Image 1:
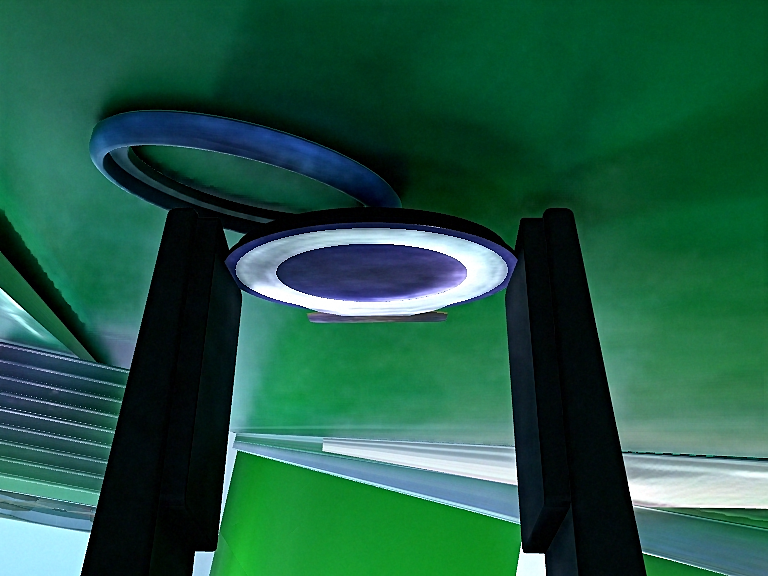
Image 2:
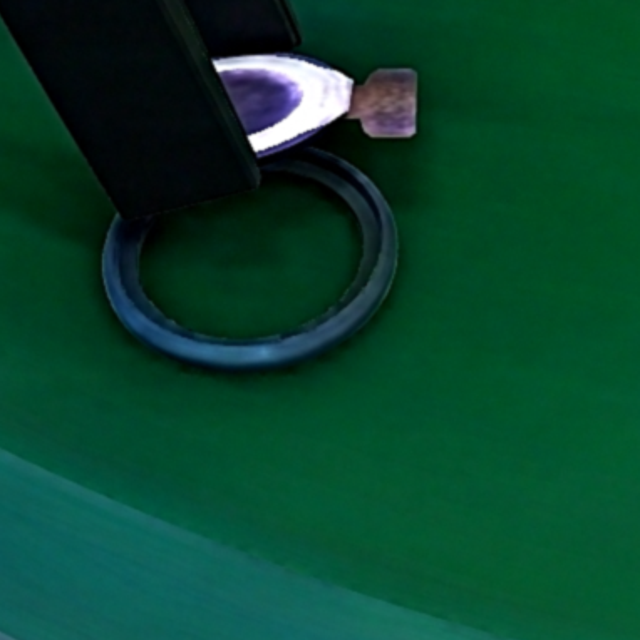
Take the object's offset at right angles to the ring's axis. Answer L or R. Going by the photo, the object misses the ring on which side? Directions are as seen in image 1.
R

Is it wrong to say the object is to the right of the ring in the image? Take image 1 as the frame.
No

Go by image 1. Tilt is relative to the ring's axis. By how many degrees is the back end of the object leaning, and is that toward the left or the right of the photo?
10.5°, toward the right.

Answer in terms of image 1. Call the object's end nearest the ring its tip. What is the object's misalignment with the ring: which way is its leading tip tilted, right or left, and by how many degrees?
Left, 10.5 degrees

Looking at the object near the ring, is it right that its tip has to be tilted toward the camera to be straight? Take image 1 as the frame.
Yes

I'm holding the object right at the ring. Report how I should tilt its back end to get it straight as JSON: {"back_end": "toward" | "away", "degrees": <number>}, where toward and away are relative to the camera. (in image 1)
{"back_end": "away", "degrees": 6.9}

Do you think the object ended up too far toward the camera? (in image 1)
Yes

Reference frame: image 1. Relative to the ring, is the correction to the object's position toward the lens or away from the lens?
Away from the lens

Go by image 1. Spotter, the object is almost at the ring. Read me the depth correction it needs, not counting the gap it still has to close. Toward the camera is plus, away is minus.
-3.3 mm
